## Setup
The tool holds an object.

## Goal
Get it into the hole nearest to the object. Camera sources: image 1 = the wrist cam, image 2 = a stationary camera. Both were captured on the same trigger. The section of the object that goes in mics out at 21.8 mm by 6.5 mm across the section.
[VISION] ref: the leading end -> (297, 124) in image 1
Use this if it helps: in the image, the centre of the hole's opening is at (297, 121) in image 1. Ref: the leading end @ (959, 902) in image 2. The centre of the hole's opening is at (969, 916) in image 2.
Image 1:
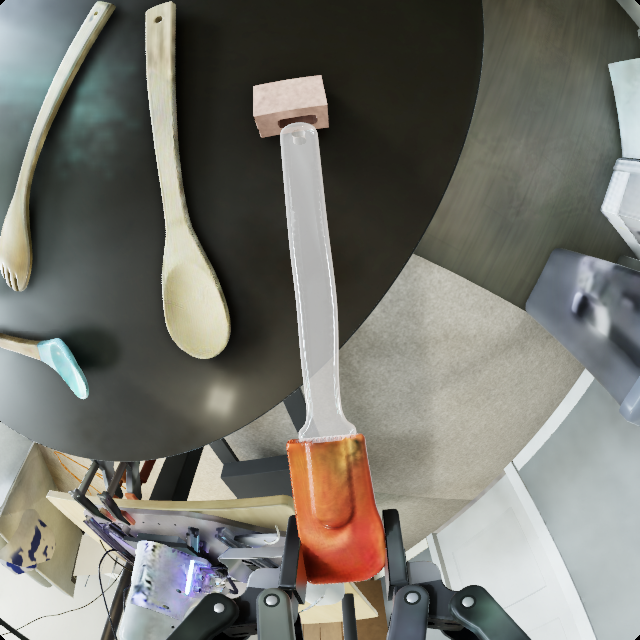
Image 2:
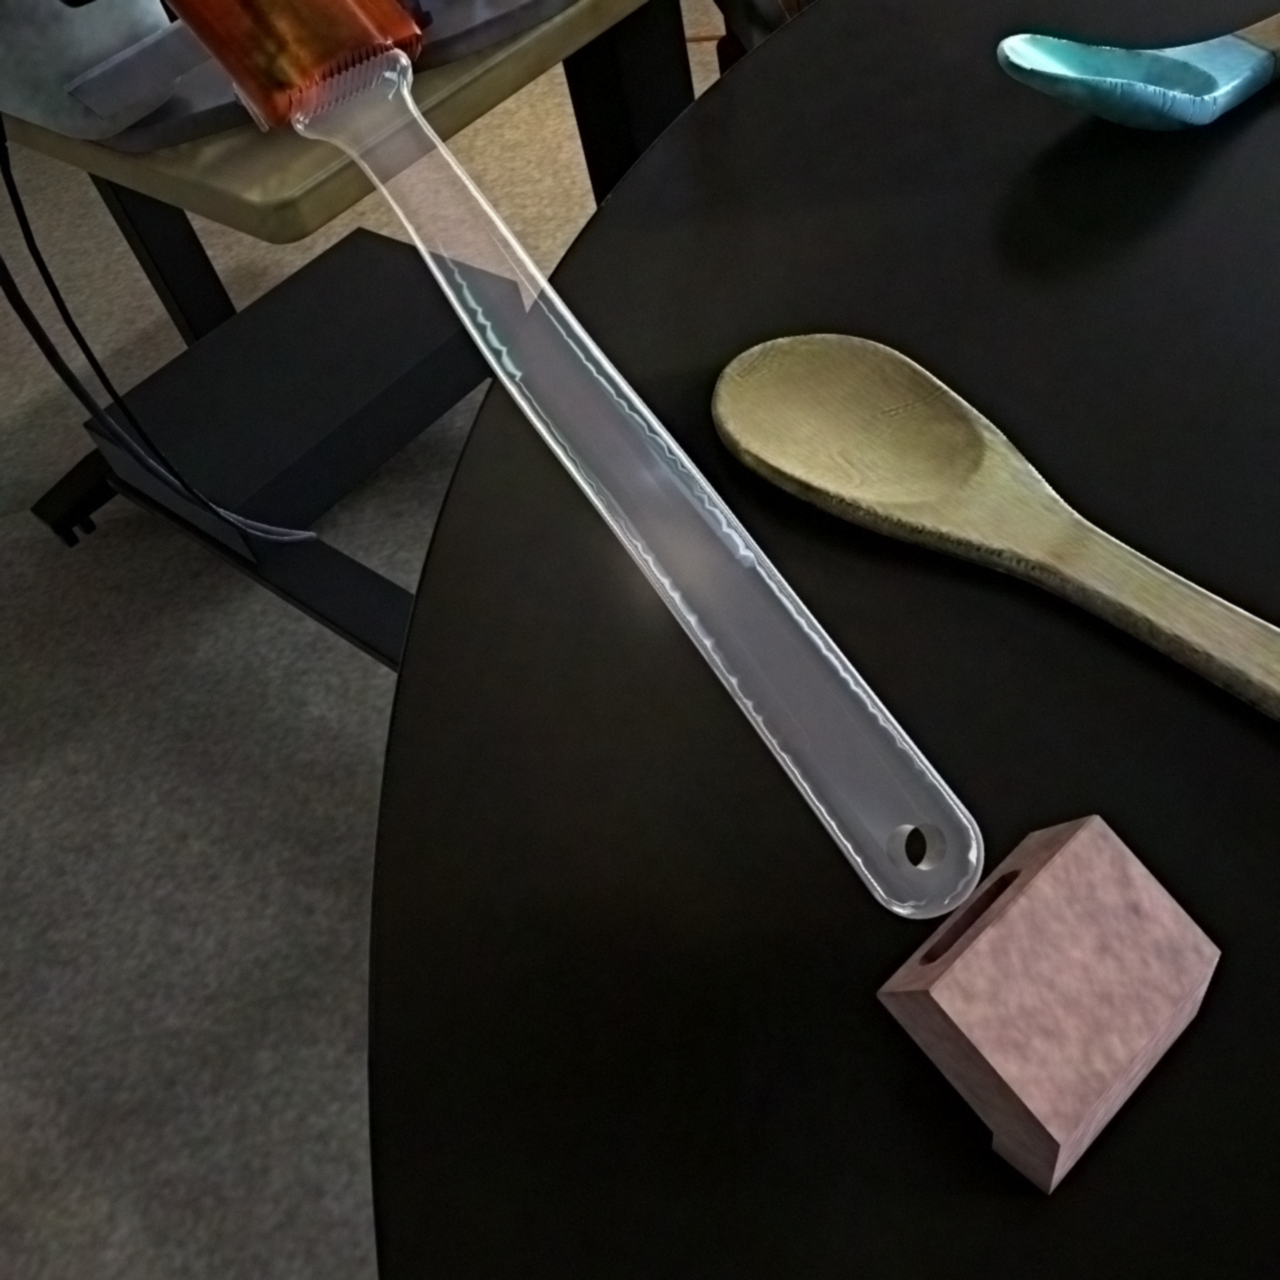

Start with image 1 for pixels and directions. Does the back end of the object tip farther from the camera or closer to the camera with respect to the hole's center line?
Closer
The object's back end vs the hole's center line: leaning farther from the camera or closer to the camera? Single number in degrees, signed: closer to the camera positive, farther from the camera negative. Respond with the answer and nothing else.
+9
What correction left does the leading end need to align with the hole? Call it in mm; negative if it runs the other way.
0
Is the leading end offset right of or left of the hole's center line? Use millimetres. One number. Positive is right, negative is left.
0
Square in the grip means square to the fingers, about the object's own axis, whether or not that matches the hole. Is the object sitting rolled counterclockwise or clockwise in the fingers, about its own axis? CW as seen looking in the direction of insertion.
Clockwise
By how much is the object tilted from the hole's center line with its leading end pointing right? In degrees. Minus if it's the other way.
0
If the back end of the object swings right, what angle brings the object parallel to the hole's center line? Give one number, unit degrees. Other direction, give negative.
0
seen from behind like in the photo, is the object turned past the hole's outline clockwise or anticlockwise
clockwise
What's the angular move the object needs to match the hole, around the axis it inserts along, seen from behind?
3 degrees counterclockwise
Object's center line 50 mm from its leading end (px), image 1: (304, 184)
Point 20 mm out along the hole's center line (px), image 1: (300, 145)
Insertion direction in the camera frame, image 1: [-0.12, -0.99, 0.12]
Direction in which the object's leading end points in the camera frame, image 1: [-0.11, -0.96, 0.26]
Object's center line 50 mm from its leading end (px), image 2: (778, 669)
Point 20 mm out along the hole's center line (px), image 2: (890, 825)
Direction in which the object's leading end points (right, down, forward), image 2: [0.61, 0.79, 0.04]
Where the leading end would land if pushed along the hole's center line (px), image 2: (970, 916)
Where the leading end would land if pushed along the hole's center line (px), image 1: (297, 121)
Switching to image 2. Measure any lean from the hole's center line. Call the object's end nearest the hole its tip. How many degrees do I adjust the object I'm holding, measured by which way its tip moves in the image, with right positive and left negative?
3°
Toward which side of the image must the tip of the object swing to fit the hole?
Right
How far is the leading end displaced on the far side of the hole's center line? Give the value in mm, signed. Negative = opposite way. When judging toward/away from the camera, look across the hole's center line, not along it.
0
